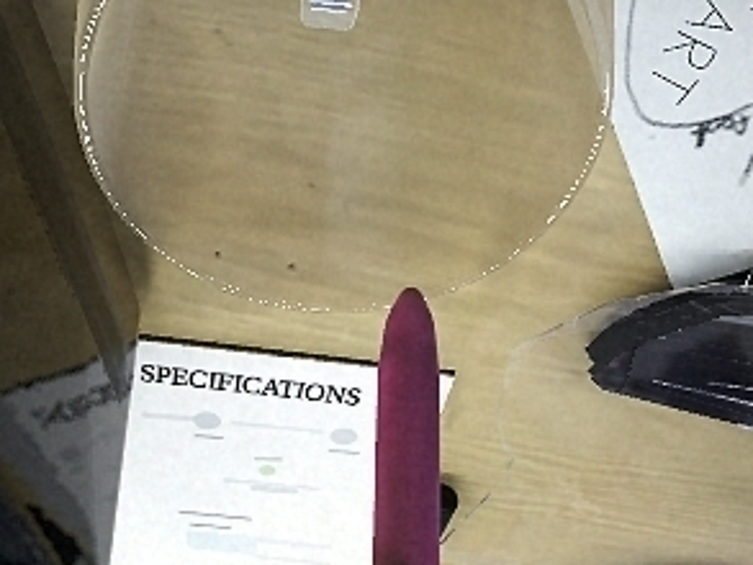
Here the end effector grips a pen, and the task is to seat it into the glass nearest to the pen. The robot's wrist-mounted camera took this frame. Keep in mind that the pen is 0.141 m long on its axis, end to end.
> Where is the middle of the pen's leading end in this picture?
(411, 289)

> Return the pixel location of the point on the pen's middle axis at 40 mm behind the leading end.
(408, 498)

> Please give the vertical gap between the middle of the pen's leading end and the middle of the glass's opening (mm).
2.7 mm

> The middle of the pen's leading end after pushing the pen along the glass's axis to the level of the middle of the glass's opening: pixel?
(411, 277)

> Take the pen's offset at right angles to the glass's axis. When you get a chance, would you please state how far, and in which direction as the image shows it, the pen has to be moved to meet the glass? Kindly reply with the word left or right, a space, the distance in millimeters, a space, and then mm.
left 11.4 mm

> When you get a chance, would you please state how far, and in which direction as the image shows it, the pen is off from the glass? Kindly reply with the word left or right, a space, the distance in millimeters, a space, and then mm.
right 11.4 mm

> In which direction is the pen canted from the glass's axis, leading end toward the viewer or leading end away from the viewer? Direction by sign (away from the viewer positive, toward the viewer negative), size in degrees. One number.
-5

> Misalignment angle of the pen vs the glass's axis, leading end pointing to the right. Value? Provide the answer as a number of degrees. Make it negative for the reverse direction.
1

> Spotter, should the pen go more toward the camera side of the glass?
Yes
